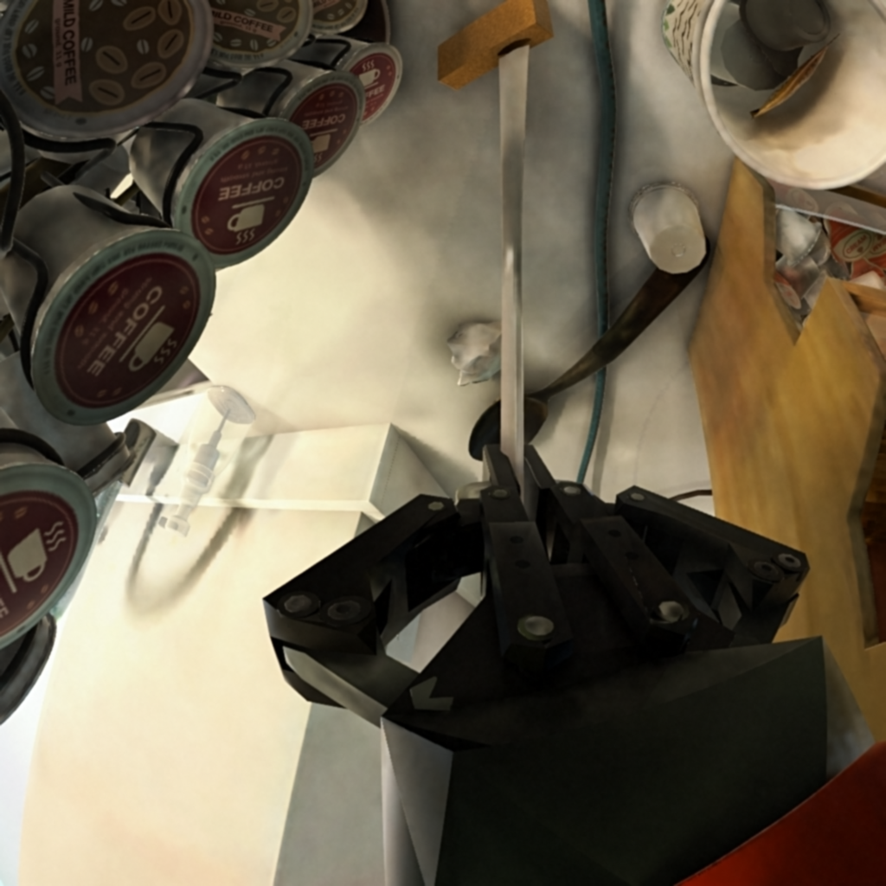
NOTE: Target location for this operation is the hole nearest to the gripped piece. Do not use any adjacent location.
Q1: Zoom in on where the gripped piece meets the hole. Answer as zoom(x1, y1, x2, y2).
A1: zoom(430, 0, 590, 160)
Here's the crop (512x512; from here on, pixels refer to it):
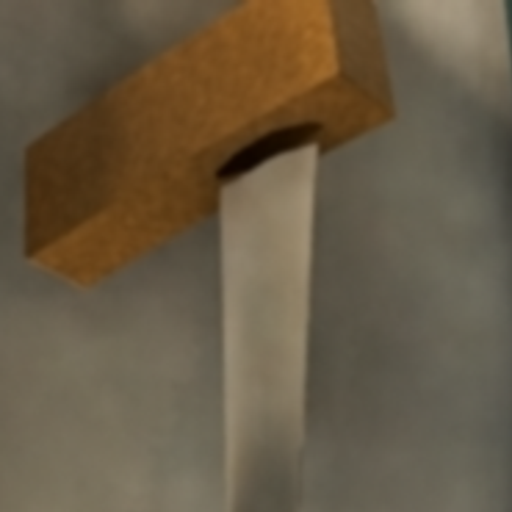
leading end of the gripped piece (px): (266, 164)
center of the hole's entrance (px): (265, 149)
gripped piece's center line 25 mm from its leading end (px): (276, 298)
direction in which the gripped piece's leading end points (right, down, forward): [0.01, -1.00, -0.09]
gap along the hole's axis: 1.4 mm
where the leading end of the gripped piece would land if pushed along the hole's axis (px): (265, 156)
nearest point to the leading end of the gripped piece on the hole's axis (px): (266, 156)
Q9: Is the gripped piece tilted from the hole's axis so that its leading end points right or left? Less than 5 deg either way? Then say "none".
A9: none
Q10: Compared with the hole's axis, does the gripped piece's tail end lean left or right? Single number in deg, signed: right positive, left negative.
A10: -1
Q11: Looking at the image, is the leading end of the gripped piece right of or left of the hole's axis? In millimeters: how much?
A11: 0.1 mm left
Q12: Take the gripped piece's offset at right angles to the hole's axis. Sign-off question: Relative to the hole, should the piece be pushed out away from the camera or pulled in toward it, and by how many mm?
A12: In toward the camera, 1.6 mm
